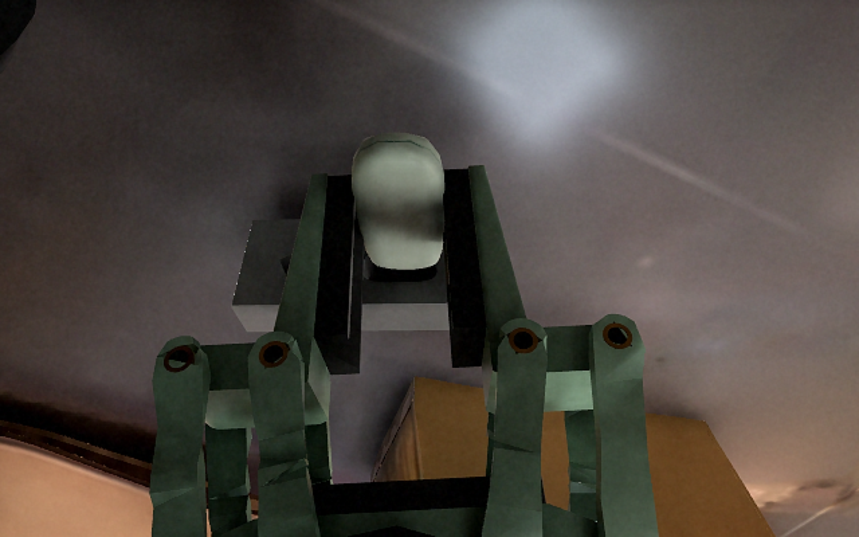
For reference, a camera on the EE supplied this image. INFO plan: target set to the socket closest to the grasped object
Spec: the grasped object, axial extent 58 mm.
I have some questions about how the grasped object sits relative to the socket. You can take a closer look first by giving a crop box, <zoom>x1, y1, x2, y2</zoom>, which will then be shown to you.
<zoom>300, 100, 550, 350</zoom>
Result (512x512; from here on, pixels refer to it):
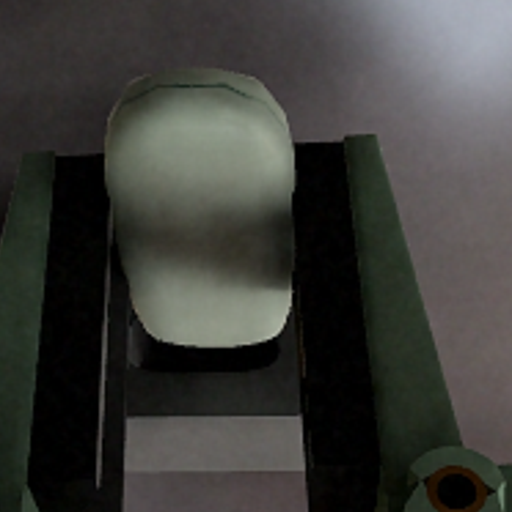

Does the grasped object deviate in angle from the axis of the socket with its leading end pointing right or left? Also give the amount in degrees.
0 degrees

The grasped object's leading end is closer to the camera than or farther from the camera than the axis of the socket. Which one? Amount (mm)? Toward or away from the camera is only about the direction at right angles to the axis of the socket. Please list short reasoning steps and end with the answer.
Leading end at [217, 336], socket at [204, 339]
Gap along the axis ≈ 6.6 mm
Pushed straight in, it lands at [219, 359]
Its miss has a component of 20.9 px closer to the camera
Scale that way ≈ 4.84 px/mm
Offset = 20.9 / 4.84 = 4.3 mm
Answer: closer, 4.3 mm

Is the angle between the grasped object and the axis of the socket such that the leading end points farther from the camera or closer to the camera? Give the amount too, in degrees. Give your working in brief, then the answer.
If it were straight, the grasped object would be seen about 35° from end-on
It's seen about 31° from end-on
Its tail end leans 35 - 31 = 4° closer to the camera, so its leading end points farther from the camera
Answer: farther, 4 degrees

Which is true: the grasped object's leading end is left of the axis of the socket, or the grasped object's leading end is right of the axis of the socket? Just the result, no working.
right

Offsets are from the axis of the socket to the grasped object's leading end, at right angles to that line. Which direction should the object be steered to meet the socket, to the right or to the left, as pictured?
It should be steered to the left.
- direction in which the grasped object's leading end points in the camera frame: [0.01, 0.51, 0.86]
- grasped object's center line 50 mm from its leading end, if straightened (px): [191, 110]
